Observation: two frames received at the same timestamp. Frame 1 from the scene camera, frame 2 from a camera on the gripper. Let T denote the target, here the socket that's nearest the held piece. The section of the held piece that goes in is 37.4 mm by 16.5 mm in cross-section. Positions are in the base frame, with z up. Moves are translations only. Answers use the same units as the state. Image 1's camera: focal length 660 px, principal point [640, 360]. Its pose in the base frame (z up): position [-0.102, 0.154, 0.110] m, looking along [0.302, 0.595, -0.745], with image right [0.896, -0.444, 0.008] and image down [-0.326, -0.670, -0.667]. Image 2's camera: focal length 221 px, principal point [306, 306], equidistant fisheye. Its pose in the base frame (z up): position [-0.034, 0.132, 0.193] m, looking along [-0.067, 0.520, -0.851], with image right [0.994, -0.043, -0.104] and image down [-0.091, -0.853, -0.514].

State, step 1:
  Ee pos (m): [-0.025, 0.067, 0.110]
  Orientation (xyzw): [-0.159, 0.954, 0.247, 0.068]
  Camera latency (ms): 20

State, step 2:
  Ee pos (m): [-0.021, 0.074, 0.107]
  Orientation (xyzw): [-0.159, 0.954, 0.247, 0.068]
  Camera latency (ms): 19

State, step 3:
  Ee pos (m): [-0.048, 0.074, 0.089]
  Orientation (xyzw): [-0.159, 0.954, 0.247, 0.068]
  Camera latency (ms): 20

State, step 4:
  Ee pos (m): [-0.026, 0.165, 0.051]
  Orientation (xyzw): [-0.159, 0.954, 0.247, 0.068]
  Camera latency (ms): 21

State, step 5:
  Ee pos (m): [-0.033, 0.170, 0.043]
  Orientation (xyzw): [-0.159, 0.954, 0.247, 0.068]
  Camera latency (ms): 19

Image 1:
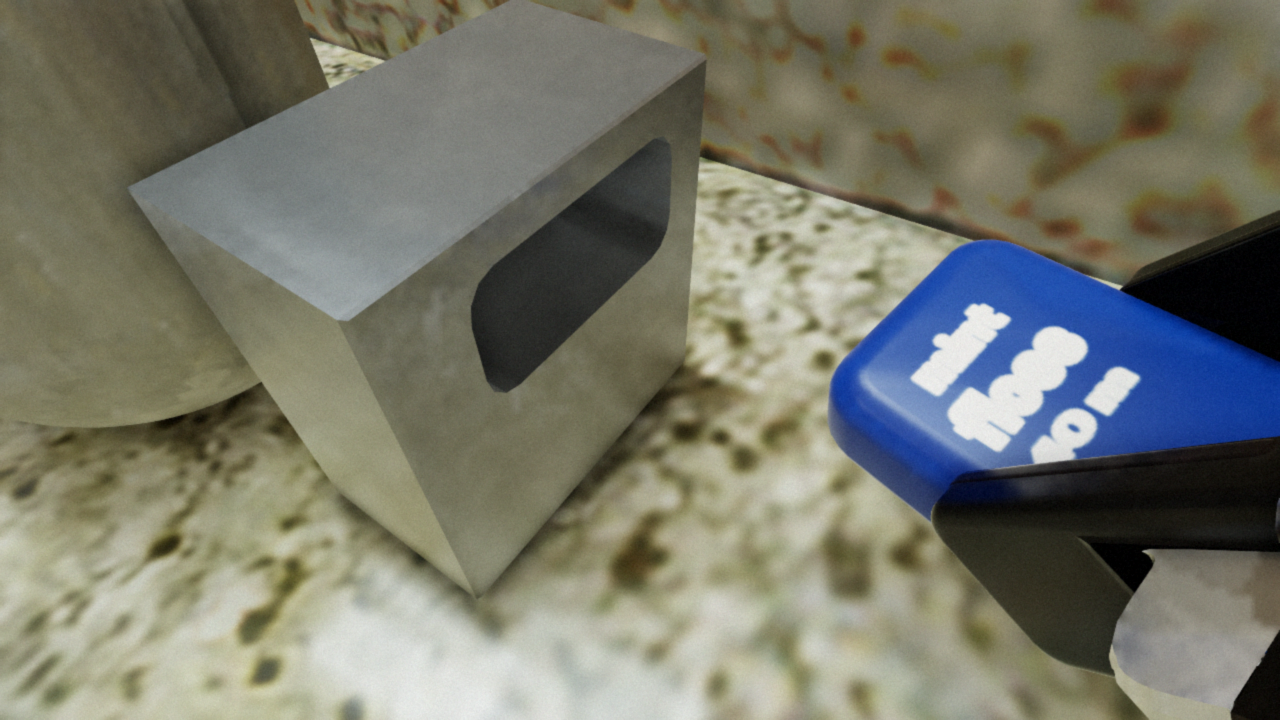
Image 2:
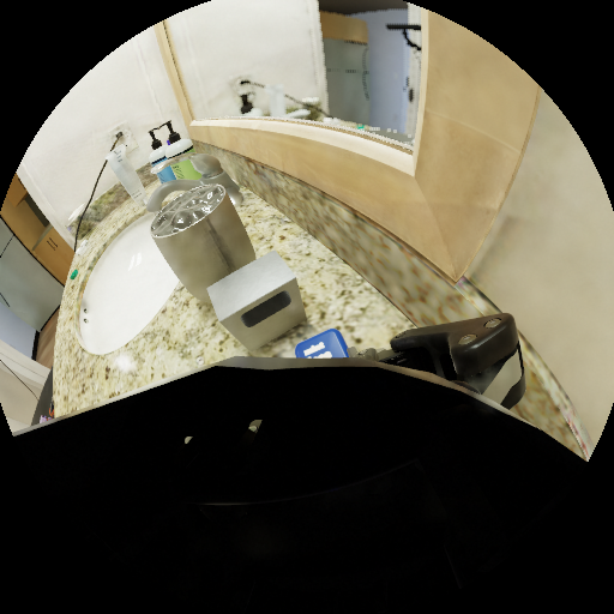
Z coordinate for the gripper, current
0.043 m
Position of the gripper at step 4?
[-0.026, 0.165, 0.051]
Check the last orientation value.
[-0.159, 0.954, 0.247, 0.068]
